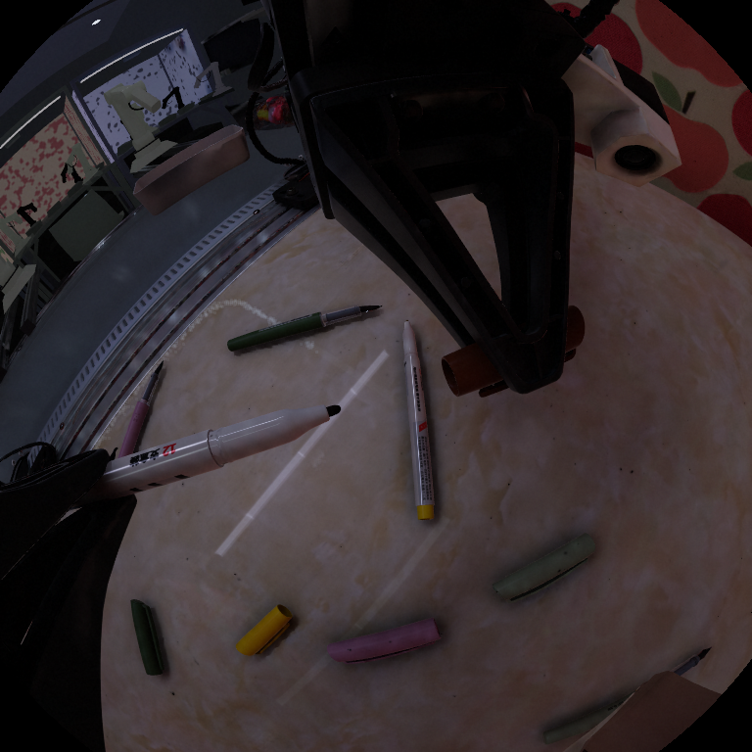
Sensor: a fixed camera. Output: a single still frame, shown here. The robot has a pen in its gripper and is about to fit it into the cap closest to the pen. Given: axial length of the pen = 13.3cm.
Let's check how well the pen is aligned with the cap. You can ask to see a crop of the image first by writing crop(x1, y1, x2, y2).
crop(160, 220, 490, 550)
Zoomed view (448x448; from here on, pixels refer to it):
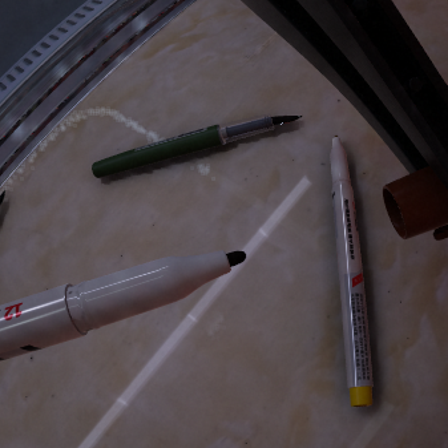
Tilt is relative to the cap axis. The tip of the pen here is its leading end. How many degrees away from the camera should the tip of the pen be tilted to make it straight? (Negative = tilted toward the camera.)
-9°
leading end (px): [246, 254]
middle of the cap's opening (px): [394, 212]
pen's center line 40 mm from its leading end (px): [44, 319]
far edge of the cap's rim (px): [388, 214]
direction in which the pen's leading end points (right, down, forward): [0.93, -0.31, 0.18]
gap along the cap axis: 27.6 mm
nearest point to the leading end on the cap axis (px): [251, 267]
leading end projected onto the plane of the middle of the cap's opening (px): [389, 199]
